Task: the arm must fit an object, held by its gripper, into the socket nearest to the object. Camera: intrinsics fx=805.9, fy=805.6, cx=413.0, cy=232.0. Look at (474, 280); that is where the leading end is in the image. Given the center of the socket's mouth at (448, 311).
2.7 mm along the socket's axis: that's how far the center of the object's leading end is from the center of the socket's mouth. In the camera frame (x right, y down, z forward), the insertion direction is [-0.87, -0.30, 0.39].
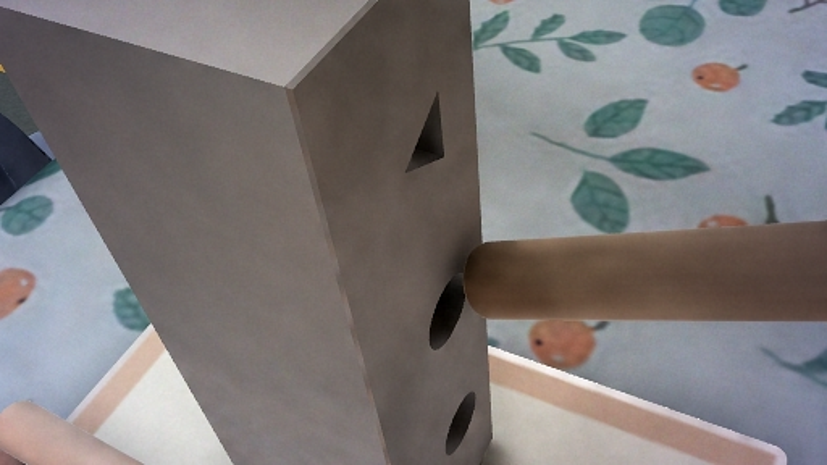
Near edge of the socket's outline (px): (435, 307)
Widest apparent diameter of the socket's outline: 82 px
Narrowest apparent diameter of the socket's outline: 26 px
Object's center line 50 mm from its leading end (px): (709, 274)
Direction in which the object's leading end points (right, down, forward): [-0.79, 0.06, 0.61]
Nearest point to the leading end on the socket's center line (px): (459, 315)
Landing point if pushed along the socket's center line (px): (462, 276)
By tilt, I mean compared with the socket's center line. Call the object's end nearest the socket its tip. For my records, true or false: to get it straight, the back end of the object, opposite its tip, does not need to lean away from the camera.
False
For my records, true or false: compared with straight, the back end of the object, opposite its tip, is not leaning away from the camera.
True
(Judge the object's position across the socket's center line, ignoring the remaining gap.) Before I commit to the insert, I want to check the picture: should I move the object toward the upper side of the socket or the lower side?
Move it toward the lower side in the picture.
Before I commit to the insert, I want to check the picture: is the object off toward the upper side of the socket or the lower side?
It's off toward the upper side in the picture.
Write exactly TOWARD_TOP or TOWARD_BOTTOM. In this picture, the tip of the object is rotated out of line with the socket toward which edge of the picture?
TOWARD_BOTTOM
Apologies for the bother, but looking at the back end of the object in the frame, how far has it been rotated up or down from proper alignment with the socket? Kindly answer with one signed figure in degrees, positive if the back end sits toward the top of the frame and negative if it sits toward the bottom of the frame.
+17°
